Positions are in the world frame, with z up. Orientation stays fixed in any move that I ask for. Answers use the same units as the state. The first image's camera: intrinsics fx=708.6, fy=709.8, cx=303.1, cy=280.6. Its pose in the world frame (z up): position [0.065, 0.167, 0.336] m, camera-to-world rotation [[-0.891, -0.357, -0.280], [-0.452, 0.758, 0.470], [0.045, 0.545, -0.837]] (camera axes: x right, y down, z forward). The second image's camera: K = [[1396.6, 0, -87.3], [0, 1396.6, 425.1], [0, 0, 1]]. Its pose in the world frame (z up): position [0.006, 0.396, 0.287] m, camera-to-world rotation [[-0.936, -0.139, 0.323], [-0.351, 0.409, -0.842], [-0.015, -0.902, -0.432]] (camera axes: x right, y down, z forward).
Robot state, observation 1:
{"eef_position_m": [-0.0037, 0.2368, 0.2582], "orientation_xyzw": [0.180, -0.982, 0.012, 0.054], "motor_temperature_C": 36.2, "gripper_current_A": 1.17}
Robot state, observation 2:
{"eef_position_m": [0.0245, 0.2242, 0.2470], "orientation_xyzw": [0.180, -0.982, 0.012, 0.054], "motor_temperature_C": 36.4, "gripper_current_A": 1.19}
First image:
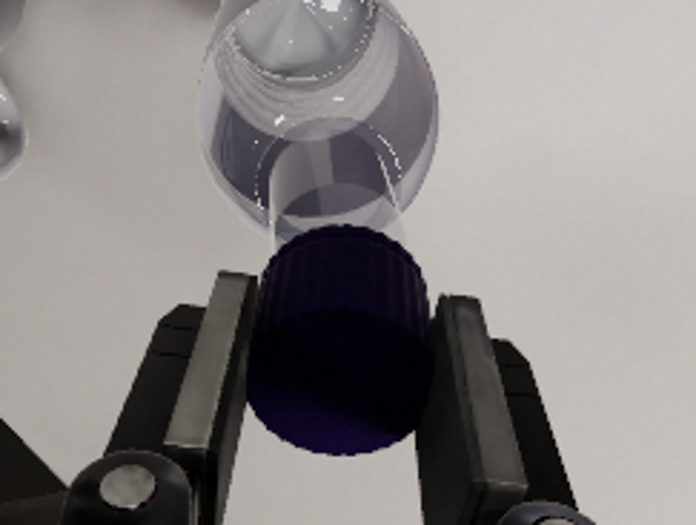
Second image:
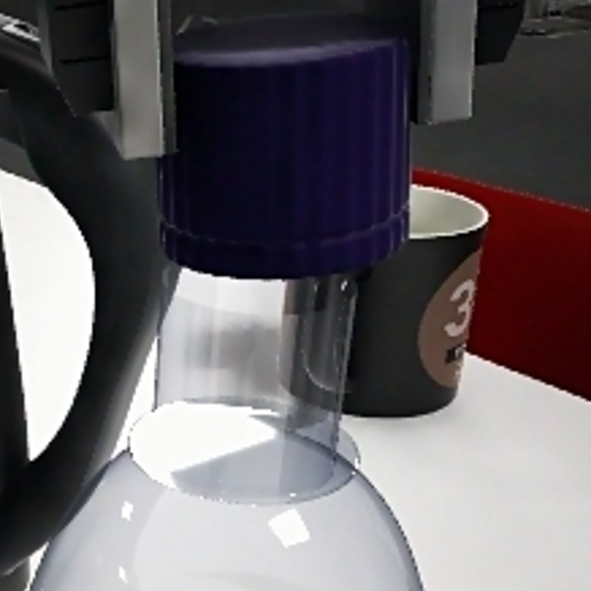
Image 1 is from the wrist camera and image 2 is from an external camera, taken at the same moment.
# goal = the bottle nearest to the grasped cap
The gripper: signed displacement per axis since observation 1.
[0.0282, -0.0126, -0.0112]

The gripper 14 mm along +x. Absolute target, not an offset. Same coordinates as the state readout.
[0.0385, 0.2242, 0.2470]

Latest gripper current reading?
1.19 A

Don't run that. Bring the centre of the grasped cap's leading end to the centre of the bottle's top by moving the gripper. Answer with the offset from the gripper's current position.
[0.0029, -0.0053, -0.0308]
